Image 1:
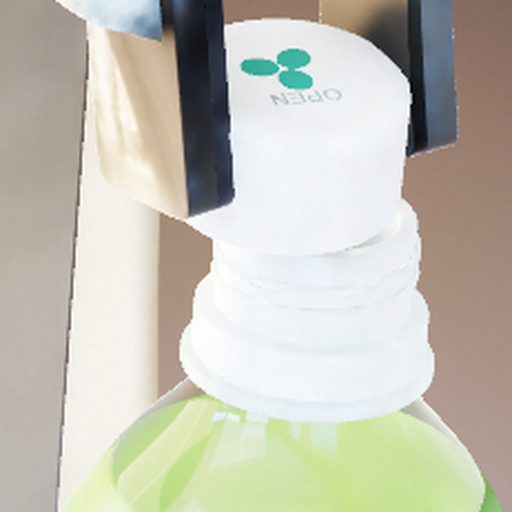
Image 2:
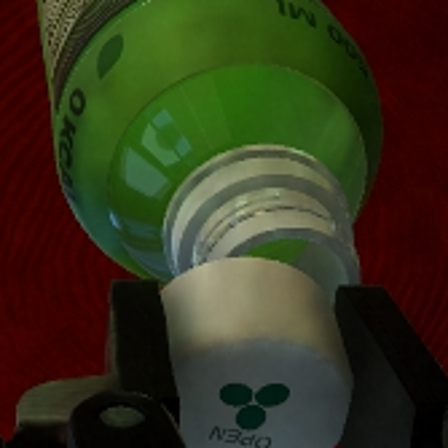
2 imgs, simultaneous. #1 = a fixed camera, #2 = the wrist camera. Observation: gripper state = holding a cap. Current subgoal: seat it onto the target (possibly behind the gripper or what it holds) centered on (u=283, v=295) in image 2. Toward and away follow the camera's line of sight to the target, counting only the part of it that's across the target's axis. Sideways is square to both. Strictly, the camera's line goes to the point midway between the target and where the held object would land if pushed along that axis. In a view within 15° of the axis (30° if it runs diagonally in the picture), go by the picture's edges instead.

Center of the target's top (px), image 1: (320, 212)
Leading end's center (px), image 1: (279, 194)
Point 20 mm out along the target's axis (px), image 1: (333, 69)
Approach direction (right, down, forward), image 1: [-0.10, 0.91, 0.41]
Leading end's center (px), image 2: (236, 331)
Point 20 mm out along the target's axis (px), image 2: (316, 373)
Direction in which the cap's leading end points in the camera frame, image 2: [-0.03, -0.53, 0.85]
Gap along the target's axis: 5.5 mm
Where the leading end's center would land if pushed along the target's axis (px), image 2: (230, 311)
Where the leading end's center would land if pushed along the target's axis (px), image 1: (276, 233)
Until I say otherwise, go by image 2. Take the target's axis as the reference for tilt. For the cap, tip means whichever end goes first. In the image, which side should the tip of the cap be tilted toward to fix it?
Left
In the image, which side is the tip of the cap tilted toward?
Right
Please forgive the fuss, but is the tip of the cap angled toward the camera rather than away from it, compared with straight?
Yes
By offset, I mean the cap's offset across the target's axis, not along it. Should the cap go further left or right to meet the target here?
right
